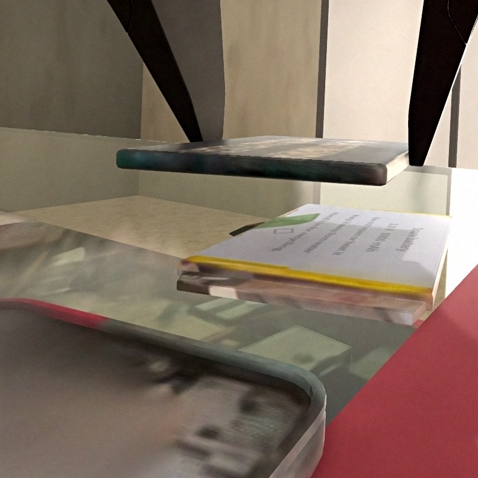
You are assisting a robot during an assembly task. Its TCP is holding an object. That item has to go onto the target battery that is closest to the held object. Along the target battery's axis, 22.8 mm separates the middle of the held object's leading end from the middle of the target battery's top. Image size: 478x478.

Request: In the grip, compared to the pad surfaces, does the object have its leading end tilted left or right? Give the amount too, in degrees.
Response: 2° right
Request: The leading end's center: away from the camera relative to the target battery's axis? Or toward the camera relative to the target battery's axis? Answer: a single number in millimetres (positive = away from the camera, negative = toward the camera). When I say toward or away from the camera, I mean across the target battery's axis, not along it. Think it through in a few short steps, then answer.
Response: Leading end at (305, 160), target battery at (349, 232)
Gap along the axis ≈ 22.8 mm
Pushed straight on, it lands at (302, 239)
Its miss has a component of 8.1 px toward the camera
Scale that way ≈ 0.86 px/mm
Offset = 8.1 / 0.86 = 9.4 mm
=> -9.4
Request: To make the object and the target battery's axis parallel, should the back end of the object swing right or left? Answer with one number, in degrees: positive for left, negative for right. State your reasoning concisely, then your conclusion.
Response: Leading end at (305, 160)
10 mm back along its center line: (306, 125)
If it were straight, that would be at (307, 125)
The difference has a component of 0.4 px left
At about 3.54 px/mm, that's 0.4 / 3.54 = 0.1 mm
Its back end leans asin(0.1 / 10) = 1° that way, so its leading end points right
=> -1
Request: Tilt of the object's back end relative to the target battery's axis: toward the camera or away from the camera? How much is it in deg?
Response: 1° toward
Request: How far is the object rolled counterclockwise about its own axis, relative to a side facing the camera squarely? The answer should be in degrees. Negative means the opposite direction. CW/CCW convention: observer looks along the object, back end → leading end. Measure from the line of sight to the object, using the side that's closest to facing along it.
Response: -20
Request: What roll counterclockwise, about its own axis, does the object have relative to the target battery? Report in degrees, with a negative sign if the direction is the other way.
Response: 1
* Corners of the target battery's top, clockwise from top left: (174, 260), (306, 202), (455, 215), (436, 293)
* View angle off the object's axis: 84°
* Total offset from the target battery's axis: 16.8 mm
